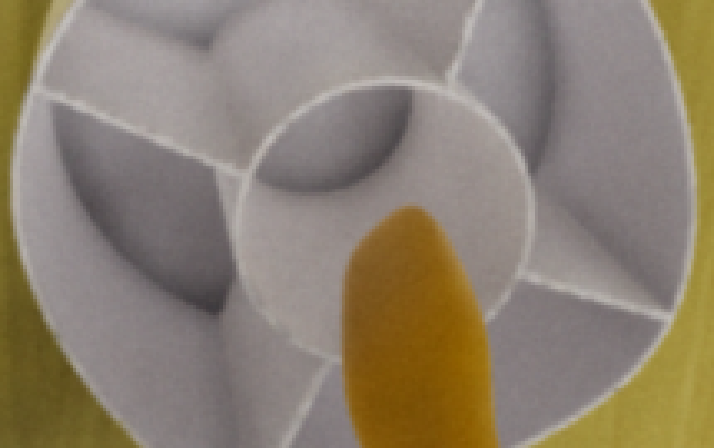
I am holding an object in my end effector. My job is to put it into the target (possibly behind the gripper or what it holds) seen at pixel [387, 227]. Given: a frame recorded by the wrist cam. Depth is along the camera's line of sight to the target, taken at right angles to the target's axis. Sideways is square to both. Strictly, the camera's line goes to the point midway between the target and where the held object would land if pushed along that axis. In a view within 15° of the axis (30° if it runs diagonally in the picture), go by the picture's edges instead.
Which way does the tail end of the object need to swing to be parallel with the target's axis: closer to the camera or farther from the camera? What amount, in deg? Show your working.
Leading end at [389, 231]
50 mm back along its center line: [418, 378]
If it were straight, that would be at [450, 341]
The difference has a component of 18.7 px farther from the camera
At about 6.64 px/mm, that's 18.7 / 6.64 = 2.8 mm
Its tail end leans asin(2.8 / 50) = 3° that way, so its leading end points closer to the camera
=> 3° closer
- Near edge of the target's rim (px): [317, 104]
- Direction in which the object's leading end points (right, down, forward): [-0.15, -0.44, 0.89]
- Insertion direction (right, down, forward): [-0.24, -0.34, 0.91]
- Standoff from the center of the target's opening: 2.8 mm
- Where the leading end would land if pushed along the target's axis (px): [386, 226]
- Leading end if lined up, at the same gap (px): [390, 232]
